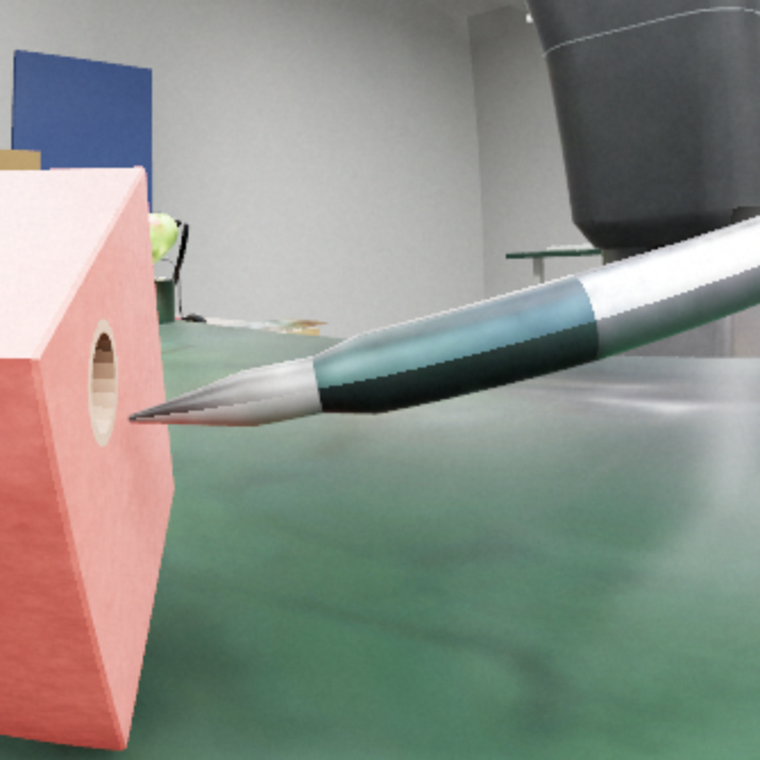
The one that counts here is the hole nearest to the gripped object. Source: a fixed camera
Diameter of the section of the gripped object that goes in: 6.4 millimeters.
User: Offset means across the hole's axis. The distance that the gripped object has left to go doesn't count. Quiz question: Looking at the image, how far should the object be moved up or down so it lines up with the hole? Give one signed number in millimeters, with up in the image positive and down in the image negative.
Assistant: +4.1 mm

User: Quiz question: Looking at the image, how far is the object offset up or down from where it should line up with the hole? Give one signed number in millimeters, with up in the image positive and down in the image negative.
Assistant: -4.1 mm

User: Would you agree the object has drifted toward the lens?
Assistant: No

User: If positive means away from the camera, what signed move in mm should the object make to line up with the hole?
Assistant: -8.4 mm

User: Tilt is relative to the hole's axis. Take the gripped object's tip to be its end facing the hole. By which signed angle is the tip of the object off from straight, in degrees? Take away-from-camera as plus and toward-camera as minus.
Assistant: +5°

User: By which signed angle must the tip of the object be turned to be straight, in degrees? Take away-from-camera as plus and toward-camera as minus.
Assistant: -5°

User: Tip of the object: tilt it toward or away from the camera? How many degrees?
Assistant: Toward, 5°

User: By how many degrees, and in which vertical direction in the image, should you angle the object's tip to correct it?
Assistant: 10° up
